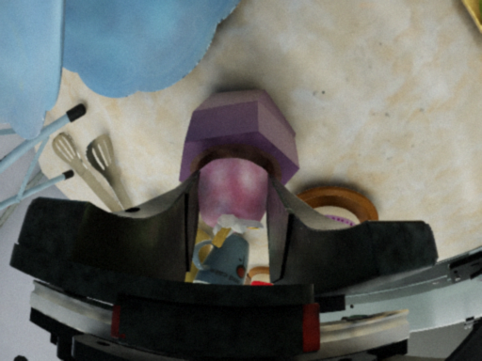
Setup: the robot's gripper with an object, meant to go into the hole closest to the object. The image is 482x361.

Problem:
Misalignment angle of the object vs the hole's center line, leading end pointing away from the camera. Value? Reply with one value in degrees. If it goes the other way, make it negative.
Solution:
2.9
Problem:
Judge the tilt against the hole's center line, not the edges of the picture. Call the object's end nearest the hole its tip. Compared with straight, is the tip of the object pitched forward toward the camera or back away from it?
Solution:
The tip is pitched back away from the camera.
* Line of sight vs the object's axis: 53.9°
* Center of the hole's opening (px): [235, 175]
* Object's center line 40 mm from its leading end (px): [230, 232]
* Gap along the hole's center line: 5.9 mm
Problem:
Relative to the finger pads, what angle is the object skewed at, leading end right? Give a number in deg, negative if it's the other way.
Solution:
0.0
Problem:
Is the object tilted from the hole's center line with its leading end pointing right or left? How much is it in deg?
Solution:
Right, 0.4°
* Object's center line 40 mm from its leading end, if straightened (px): [230, 234]
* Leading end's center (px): [233, 181]
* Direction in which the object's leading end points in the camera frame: [0.04, -0.80, 0.60]
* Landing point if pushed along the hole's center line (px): [234, 175]
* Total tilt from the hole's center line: 3.0°
